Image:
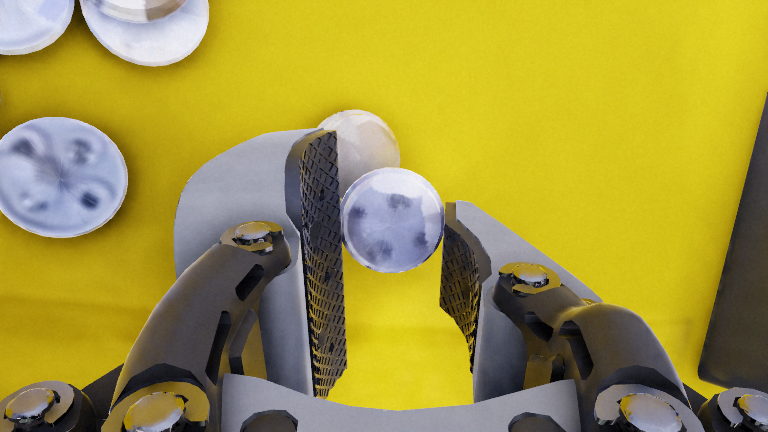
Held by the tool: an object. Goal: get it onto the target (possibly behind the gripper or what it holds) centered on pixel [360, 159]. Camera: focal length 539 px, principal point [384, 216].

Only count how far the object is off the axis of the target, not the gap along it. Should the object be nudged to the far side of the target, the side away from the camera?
No
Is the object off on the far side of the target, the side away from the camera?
Yes
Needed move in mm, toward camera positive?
6.1 mm
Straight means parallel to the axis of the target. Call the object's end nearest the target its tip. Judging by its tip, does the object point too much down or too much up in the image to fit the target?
up
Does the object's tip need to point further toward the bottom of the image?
Yes
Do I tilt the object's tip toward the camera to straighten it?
Yes.
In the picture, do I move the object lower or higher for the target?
Move it higher in the picture.
